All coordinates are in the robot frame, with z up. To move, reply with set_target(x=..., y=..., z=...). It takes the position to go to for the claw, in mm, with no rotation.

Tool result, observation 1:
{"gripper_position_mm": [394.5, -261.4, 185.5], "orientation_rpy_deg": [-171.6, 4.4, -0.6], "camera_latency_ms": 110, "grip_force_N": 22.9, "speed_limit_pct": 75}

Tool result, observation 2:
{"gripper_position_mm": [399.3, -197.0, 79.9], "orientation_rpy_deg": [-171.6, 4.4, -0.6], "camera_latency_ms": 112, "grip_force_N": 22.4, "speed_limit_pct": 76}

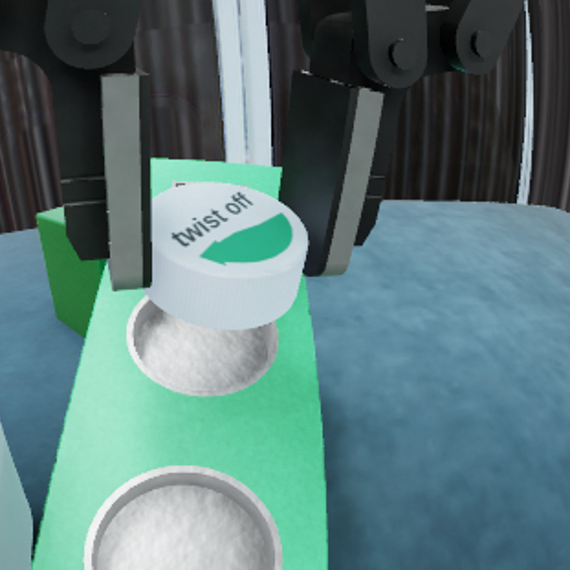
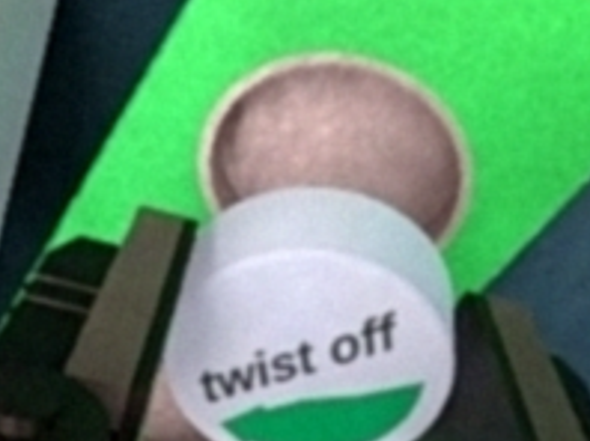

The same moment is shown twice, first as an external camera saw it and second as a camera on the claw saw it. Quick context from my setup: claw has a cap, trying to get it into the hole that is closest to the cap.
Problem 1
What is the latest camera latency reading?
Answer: 112 ms

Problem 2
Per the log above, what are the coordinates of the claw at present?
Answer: [399.3, -197.0, 79.9]
